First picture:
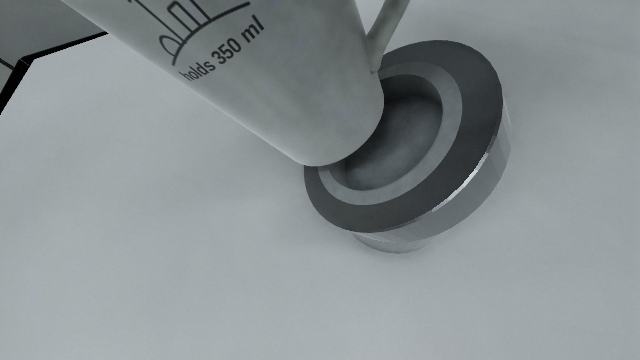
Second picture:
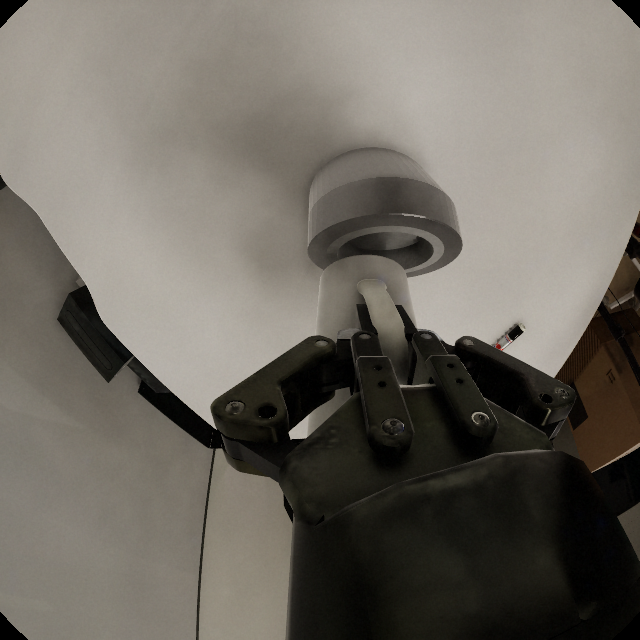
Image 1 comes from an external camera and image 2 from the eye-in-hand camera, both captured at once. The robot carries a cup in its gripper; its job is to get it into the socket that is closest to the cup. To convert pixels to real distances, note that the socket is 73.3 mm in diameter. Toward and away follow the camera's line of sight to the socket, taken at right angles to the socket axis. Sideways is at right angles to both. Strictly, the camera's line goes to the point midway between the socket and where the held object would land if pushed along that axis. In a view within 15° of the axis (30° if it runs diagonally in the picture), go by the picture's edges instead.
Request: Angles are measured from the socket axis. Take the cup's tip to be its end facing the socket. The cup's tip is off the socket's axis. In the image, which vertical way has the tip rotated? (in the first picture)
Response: Down
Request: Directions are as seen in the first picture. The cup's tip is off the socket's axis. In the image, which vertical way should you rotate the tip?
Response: Up
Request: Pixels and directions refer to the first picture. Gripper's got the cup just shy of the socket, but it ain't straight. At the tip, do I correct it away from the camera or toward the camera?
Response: Toward
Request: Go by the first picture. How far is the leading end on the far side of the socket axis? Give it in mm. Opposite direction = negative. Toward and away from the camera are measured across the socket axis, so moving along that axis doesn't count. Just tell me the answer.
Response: 25.2
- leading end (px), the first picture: (329, 117)
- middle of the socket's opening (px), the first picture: (373, 130)
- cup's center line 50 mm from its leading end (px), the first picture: (279, 52)
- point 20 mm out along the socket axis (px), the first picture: (353, 111)
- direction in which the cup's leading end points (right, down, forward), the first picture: [0.50, 0.40, 0.77]
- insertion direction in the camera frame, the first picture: [0.67, 0.35, 0.65]
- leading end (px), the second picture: (363, 279)
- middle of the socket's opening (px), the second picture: (385, 254)
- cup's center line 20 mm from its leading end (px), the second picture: (364, 301)
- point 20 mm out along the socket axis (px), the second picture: (387, 279)
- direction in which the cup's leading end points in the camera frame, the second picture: [0.01, -0.91, 0.41]
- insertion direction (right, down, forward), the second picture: [0.01, -0.98, 0.20]
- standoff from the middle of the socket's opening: 12.1 mm
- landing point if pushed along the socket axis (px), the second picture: (362, 266)
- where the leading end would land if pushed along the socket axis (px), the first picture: (341, 127)
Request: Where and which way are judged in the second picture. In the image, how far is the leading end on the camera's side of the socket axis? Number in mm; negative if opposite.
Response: -20.7
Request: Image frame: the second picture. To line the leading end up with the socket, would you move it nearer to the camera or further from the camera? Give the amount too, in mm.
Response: nearer, 20.7 mm
